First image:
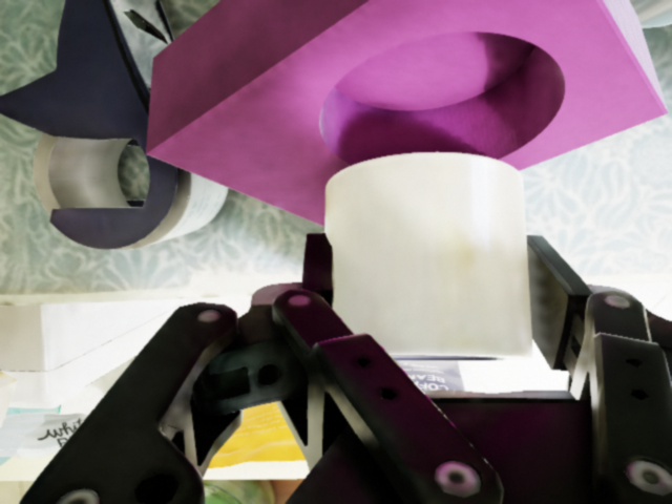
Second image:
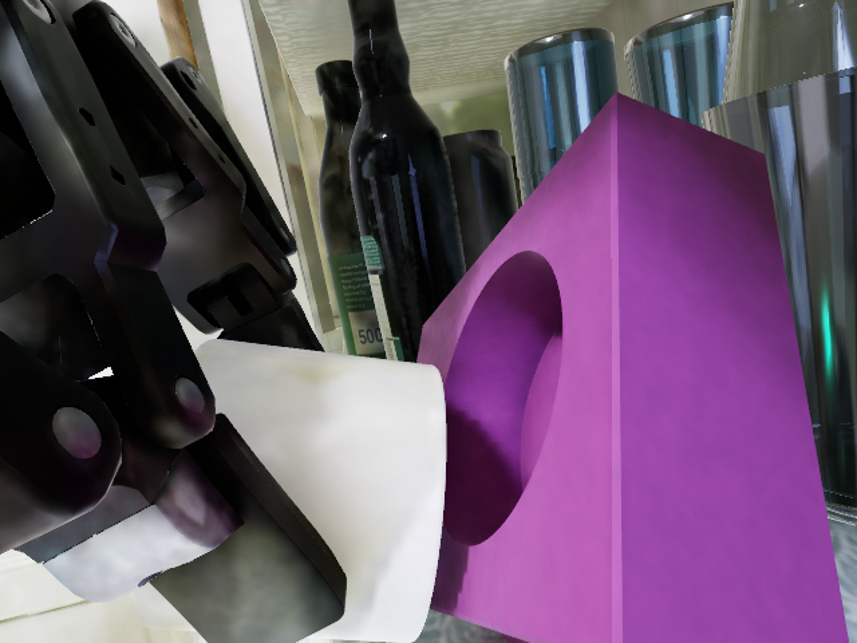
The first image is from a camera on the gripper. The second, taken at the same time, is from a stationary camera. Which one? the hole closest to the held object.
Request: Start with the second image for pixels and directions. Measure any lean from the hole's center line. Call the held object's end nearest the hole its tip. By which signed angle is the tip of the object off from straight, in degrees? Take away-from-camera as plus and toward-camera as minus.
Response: -8°
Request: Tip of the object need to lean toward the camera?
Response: No
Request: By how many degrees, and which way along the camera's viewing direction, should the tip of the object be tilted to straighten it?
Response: 8° away from the camera
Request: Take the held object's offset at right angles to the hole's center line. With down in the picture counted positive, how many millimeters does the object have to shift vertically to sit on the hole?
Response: -24.1 mm
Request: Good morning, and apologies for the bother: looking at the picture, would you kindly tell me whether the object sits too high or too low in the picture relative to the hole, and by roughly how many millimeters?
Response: Too low, by 24.1 mm
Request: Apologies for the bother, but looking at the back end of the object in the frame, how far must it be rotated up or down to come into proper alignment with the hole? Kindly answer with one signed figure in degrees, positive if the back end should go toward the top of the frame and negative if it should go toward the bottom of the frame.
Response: +7°
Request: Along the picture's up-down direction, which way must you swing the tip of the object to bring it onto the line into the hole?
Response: Downward
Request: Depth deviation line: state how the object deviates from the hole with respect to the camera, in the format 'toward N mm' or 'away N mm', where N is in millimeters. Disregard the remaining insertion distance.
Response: away 13.5 mm
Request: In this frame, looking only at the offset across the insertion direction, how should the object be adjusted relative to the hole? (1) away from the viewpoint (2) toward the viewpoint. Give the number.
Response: 2
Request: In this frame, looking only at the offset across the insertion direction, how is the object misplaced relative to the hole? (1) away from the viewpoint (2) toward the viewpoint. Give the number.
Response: 1
